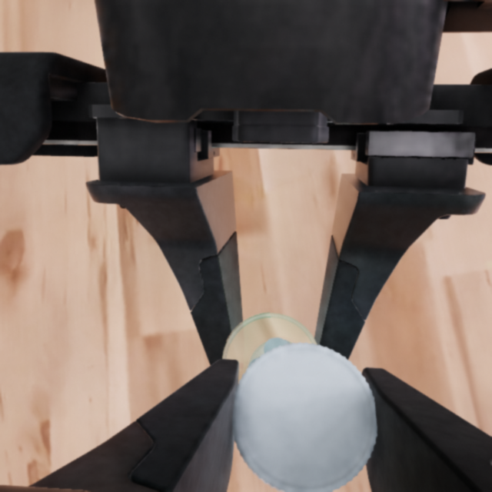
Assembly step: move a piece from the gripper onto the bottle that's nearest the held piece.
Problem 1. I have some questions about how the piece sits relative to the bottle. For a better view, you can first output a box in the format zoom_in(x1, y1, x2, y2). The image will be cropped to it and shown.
zoom_in(210, 232, 470, 492)
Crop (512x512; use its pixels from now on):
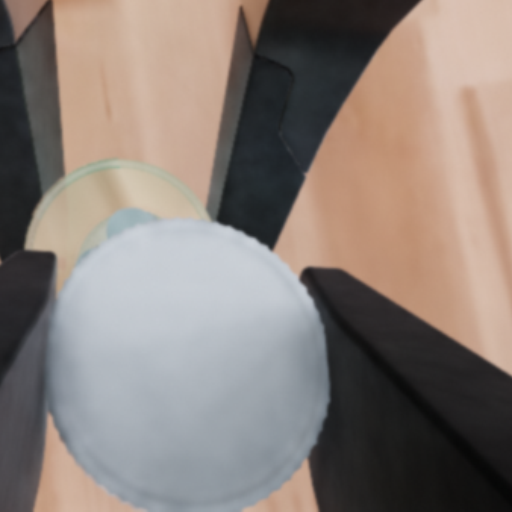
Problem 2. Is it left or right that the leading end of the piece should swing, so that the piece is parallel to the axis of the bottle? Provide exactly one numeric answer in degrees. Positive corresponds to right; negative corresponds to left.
4
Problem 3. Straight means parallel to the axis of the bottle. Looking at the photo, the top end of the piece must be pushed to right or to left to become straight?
left
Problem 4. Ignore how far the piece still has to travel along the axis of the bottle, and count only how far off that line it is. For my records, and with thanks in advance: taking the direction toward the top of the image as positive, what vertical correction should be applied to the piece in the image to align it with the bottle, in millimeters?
+11.2 mm
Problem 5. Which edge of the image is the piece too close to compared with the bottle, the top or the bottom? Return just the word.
bottom
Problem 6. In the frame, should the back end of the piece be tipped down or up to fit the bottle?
down
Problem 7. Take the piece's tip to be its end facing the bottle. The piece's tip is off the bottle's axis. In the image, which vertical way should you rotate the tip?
Up
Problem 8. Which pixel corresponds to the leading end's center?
(180, 368)
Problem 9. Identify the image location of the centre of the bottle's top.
(120, 256)
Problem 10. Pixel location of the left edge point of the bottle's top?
(22, 257)
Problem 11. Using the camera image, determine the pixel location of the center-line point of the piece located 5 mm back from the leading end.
(185, 360)
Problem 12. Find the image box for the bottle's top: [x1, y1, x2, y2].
[24, 159, 218, 358]
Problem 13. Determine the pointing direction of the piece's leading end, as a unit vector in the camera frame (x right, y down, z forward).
[0.02, 0.44, 0.90]
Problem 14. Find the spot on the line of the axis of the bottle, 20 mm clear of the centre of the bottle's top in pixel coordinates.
(113, 247)
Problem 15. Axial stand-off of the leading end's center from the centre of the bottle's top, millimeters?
Hard to tell from nearly end-on: roughly 11 to 24 mm. A look from the side would settle it.
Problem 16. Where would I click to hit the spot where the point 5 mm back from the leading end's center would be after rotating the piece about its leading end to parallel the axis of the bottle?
(181, 371)
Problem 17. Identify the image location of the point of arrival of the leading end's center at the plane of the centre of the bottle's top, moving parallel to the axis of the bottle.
(176, 358)
